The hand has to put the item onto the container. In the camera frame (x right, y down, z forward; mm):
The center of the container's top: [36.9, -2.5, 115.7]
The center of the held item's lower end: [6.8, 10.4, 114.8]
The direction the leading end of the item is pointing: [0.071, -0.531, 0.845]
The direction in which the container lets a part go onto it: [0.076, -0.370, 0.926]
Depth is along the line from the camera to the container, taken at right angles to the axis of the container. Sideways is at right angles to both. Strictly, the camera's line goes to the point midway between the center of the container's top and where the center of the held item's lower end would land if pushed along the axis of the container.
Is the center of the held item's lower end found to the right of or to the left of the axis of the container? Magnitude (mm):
Left, 32 mm

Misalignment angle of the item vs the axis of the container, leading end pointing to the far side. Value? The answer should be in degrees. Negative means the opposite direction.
-10

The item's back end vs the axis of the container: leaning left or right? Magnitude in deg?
Left, 3°

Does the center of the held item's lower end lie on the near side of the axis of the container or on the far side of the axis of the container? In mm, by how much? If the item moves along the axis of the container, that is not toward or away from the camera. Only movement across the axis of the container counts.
Far side, 3 mm
